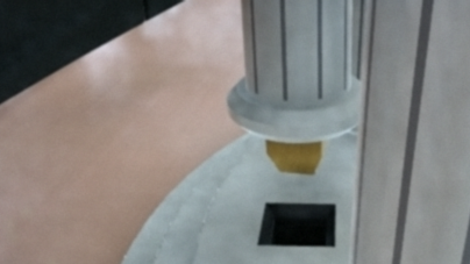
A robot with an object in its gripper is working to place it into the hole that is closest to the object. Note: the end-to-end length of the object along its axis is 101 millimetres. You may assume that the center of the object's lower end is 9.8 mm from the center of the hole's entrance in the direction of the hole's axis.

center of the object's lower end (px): (300, 165)
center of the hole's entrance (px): (298, 223)
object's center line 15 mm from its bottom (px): (298, 95)
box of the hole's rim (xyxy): [259, 203, 333, 245]
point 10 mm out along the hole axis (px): (297, 181)
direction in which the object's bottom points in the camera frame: [0.01, 0.79, 0.61]
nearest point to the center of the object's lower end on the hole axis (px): (297, 182)
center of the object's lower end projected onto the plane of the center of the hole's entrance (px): (301, 205)
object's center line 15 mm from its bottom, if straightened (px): (298, 95)

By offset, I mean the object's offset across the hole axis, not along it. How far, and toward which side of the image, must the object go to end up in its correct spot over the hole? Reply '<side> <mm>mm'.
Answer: left 0.7mm

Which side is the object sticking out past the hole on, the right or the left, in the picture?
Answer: right

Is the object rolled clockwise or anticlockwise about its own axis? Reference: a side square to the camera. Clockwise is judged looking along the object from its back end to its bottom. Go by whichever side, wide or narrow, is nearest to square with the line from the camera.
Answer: clockwise

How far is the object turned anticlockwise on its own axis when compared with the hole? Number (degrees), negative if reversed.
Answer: -9

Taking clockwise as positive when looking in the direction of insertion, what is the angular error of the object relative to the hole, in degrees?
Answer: 9°

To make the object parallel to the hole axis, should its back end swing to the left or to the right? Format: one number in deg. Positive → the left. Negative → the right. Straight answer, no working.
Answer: 0

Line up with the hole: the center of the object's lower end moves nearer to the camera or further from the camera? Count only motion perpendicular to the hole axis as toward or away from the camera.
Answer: nearer

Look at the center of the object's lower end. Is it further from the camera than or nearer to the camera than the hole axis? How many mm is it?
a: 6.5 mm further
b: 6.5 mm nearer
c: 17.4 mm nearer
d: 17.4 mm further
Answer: a
